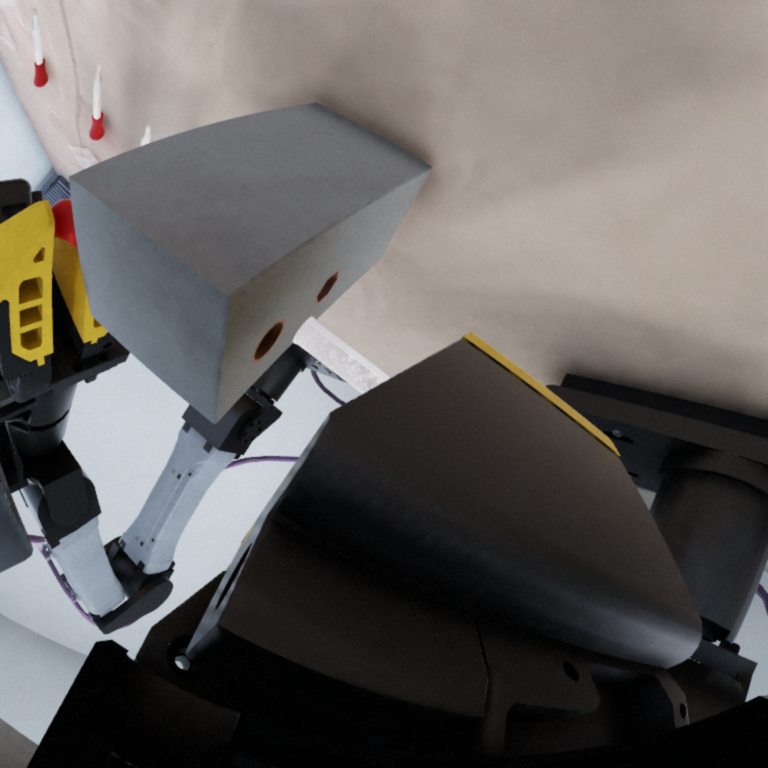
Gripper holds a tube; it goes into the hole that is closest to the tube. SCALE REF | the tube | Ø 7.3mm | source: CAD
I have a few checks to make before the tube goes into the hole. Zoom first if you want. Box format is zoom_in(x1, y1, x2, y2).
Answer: zoom_in(230, 250, 410, 430)
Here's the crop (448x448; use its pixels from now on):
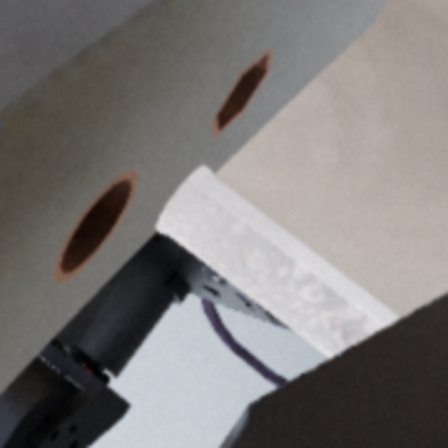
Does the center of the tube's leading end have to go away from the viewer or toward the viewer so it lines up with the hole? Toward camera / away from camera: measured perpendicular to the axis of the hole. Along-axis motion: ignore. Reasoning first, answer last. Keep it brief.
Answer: Leading end at [181, 197], hole at [96, 226]
Gap along the axis ≈ 6.1 mm
Pushed straight in, it lands at [129, 160]
Its miss has a component of 12.2 px toward the viewer
Scale that way ≈ 2.82 px/mm
Offset = 12.2 / 2.82 = 4.3 mm
Final answer: away
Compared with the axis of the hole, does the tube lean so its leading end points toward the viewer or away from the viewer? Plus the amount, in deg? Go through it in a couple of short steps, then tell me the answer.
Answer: If it were straight, the tube would be seen about 78° from end-on
It's seen about 79° from end-on
Its rear end leans 79 - 78 = 1° away from the viewer, so its leading end points toward the viewer
Final answer: toward, 1°
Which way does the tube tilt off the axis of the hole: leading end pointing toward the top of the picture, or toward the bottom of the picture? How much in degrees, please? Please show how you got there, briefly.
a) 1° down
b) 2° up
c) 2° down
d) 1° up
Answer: Leading end at [181, 197]
20 mm back along its center line: [355, 330]
If it were straight, that would be at [359, 325]
The difference has a component of 6.6 px toward the bottom of the picture
At about 11.1 px/mm, that's 6.6 / 11.1 = 0.6 mm
Its rear end leans asin(0.6 / 20) = 2° that way, so its leading end points toward the top of the picture
Final answer: b
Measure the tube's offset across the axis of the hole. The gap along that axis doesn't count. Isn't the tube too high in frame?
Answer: Yes
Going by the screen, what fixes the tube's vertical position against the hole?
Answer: Bring it lower
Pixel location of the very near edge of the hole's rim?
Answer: [82, 219]
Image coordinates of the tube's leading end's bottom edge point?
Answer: [156, 229]
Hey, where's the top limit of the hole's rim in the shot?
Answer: [130, 180]
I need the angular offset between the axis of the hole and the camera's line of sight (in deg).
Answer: 75°
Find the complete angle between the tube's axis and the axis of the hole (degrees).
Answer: 2°
